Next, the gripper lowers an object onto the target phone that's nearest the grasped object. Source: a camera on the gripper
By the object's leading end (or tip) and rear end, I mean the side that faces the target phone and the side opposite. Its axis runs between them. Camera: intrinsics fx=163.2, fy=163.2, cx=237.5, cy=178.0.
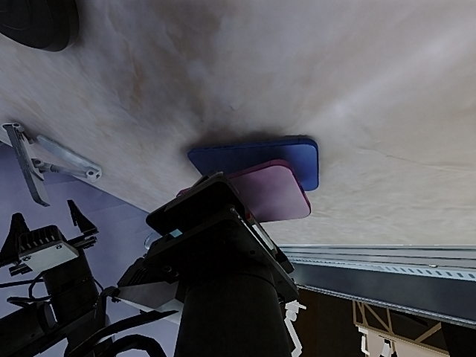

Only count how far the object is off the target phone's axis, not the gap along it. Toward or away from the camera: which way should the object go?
Toward the camera
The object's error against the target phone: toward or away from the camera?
Away
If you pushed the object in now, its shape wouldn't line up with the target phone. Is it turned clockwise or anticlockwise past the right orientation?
It's turned anticlockwise past it.
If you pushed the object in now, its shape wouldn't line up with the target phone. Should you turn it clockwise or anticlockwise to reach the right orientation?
Turn it clockwise.
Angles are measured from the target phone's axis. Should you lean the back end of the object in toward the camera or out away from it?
away
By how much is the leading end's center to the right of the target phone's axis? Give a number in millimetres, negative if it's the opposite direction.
-1.0
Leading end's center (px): (236, 200)
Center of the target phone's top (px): (247, 171)
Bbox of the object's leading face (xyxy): [175, 154, 314, 224]
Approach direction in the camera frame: [0.30, -0.79, 0.54]
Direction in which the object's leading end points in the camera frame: [0.27, -0.65, 0.71]
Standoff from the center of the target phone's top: 31.1 mm
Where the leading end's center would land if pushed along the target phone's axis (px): (244, 178)
